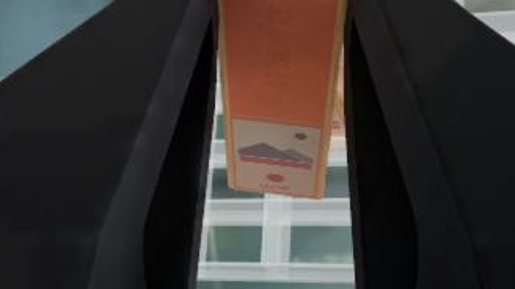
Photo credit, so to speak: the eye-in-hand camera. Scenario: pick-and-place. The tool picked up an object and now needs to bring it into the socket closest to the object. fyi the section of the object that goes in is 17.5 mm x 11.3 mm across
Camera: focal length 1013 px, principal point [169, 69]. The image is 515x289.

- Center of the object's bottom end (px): [278, 168]
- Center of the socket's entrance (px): [309, 231]
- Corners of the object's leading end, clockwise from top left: [236, 135], [328, 146], [322, 202], [227, 189]
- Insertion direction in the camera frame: [0.31, 0.41, 0.86]
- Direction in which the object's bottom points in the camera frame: [0.08, 0.50, 0.86]
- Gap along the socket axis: 28.7 mm
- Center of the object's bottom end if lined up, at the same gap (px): [279, 189]
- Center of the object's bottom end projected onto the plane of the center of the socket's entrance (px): [308, 213]
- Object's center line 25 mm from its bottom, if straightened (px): [245, 118]
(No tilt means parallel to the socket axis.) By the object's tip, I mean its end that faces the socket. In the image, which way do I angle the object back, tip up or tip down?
Tip up
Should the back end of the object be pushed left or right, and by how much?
Left, 14°
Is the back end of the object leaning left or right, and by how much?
Right, 14°
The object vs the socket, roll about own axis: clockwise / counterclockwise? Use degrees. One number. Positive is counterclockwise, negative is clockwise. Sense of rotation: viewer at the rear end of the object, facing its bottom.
-4
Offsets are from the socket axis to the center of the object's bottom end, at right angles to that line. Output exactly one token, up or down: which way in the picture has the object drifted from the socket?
up
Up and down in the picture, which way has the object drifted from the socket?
Up
